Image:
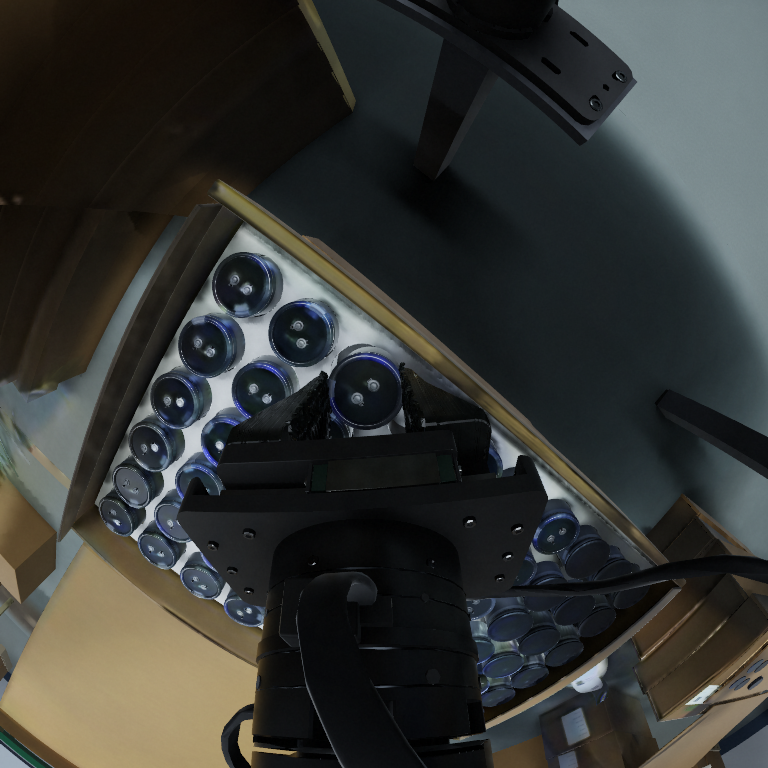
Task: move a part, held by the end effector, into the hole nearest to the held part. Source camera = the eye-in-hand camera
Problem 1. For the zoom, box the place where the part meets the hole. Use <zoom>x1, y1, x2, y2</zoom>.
<zoom>290, 280, 440, 430</zoom>
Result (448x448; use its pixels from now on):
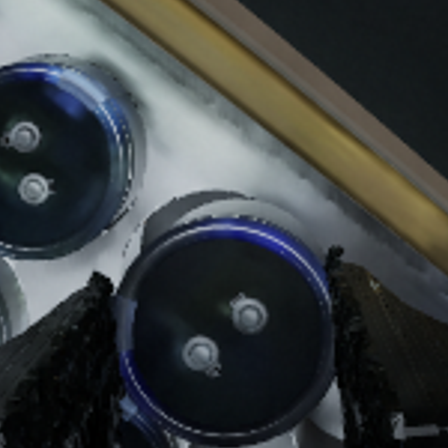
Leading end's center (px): x=238, y=292
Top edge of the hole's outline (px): x=213, y=189
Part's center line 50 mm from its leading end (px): x=224, y=336
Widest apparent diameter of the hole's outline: 190 px
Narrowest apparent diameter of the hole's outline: 183 px
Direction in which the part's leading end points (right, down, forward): [0.01, -0.16, 0.99]
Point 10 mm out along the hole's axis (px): x=211, y=296
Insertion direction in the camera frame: [0.01, -0.25, 0.97]
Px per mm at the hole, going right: 4.8
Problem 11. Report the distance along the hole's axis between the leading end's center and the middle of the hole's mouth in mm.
Hard to tell when looking along the axis: probably 0 to 14 mm. A look from the side would settle it.
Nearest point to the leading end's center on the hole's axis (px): x=213, y=290
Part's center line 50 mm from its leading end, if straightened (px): x=225, y=366
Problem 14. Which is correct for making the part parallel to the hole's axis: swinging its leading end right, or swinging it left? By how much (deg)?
0°
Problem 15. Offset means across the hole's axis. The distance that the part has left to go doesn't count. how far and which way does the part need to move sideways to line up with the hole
5.1 mm left
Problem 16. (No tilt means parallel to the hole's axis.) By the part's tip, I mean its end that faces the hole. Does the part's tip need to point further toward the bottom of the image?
No
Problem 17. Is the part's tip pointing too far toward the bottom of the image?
Yes
